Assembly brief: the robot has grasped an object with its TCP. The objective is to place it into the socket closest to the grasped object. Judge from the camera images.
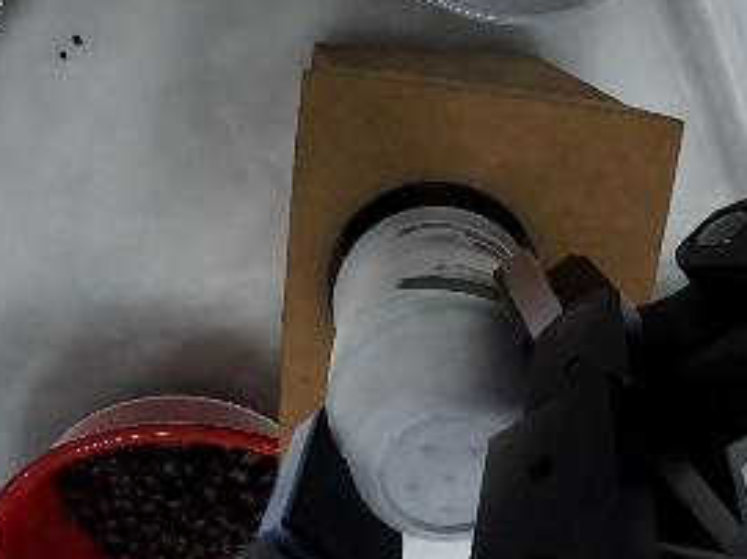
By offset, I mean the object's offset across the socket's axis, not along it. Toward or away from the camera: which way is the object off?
Away from the camera
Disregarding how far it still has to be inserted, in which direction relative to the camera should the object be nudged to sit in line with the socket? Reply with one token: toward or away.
toward
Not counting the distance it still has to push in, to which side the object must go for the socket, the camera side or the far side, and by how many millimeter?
To the camera side, 4.1 mm.
